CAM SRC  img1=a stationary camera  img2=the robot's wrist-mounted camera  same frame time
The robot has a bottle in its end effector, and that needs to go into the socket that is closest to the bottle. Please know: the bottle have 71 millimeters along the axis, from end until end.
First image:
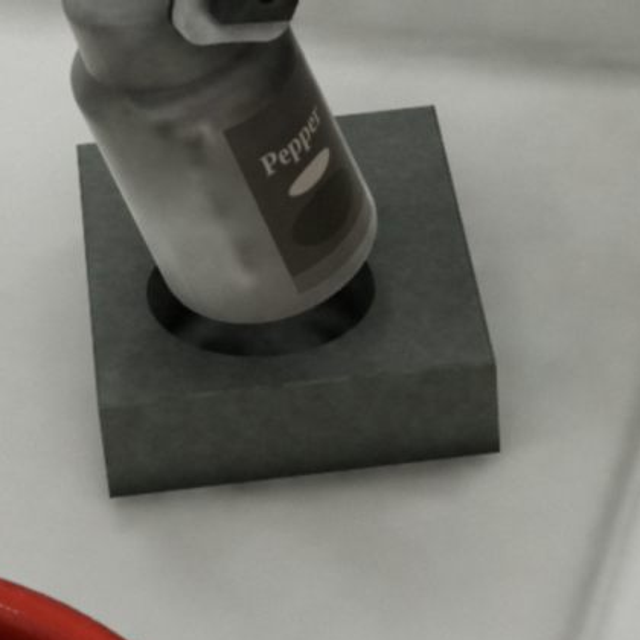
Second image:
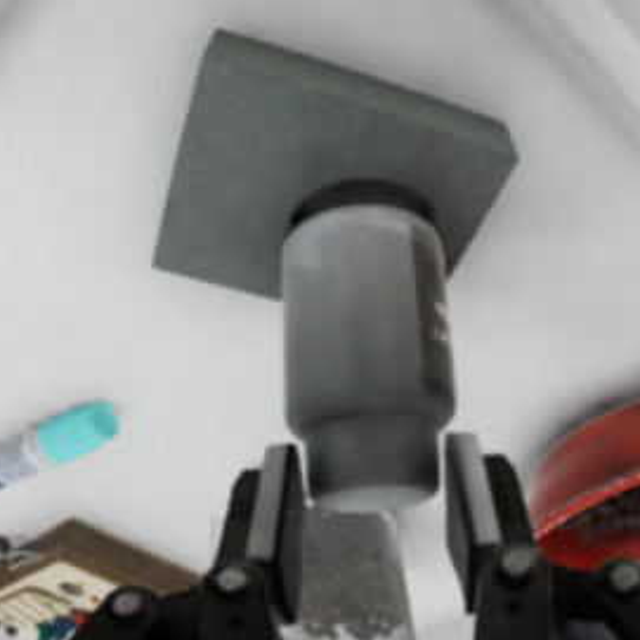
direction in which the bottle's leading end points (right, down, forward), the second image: [-0.06, -0.83, 0.56]
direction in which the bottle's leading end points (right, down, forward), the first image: [0.29, 0.68, 0.68]
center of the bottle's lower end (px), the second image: (361, 247)
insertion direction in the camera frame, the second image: [-0.04, -0.64, 0.76]
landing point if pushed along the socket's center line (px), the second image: (360, 230)
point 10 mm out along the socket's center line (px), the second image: (363, 260)

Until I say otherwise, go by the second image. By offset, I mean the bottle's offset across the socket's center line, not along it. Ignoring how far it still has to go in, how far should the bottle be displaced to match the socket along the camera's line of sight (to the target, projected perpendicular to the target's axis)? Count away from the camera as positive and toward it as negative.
+3.3 mm
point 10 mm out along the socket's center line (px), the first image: (257, 244)

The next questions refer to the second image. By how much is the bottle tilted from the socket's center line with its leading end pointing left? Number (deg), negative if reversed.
1

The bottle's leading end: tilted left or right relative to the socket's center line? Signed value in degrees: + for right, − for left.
-1
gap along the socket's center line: 7.9 mm
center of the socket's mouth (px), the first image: (261, 287)

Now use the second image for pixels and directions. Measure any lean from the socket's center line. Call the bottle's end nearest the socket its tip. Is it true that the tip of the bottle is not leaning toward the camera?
No

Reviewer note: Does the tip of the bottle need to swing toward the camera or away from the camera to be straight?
The tip needs to swing 16° away from the camera.
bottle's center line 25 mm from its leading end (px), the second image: (365, 325)
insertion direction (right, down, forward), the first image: [0.05, 0.80, 0.59]
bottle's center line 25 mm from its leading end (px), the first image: (230, 153)
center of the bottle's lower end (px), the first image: (272, 247)
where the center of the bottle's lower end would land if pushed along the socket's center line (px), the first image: (275, 281)
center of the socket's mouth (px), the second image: (362, 239)

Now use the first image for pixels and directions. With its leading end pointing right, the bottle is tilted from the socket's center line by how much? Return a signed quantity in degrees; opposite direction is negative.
14

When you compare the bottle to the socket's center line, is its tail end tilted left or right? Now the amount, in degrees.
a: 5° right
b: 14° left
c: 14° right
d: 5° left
b

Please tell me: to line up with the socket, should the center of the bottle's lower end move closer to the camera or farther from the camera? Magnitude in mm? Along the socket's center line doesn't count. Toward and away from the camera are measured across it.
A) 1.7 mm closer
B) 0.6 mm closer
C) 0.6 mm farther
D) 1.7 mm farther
A

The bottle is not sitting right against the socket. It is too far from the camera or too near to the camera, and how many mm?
Too far from the camera, by 1.7 mm.
